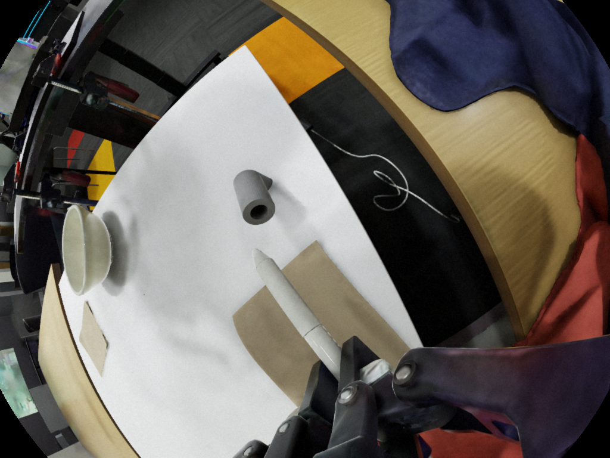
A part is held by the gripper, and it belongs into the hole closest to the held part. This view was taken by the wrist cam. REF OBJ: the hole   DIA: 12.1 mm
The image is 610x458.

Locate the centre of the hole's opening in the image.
(259, 212)
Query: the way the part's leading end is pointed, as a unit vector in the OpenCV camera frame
[-0.58, -0.65, 0.48]
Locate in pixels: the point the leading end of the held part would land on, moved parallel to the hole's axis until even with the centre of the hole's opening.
(241, 211)
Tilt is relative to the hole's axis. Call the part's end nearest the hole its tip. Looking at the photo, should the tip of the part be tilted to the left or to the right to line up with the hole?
To the right.
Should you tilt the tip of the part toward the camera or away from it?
away
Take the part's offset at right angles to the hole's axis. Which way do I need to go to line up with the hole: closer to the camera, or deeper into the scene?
Deeper into the scene.
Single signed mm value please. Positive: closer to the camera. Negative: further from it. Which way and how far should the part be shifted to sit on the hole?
-6
